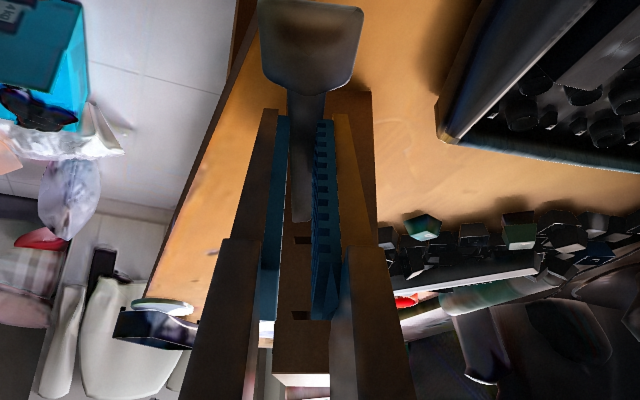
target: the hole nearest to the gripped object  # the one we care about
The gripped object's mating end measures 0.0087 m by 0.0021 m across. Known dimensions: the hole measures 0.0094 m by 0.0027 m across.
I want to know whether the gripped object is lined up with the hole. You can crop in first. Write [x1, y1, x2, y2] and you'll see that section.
[220, 130, 380, 290]
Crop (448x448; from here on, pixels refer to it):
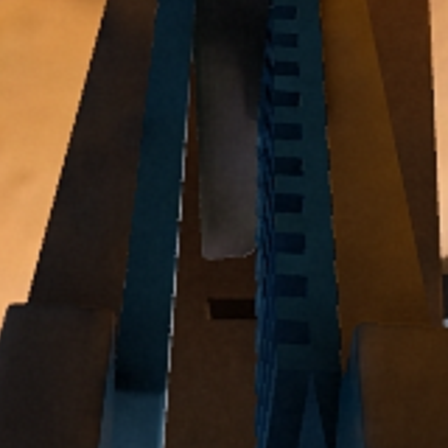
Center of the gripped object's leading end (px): (227,255)
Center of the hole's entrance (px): (245,309)
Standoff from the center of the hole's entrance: 22.7 mm
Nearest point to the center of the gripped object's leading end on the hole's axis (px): (235,229)
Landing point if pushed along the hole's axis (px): (239,332)
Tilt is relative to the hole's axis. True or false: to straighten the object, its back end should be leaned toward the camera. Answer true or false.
true
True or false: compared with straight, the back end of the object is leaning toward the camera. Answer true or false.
false
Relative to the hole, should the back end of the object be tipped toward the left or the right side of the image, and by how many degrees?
Toward the left side, 8 degrees
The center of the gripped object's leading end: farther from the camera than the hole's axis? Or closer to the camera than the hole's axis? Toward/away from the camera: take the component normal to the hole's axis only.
Closer
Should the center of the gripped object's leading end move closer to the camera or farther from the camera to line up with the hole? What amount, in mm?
Farther, 2.8 mm
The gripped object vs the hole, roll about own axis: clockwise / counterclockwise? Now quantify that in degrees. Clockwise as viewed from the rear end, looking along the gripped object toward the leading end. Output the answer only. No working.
Counterclockwise, 1 degree
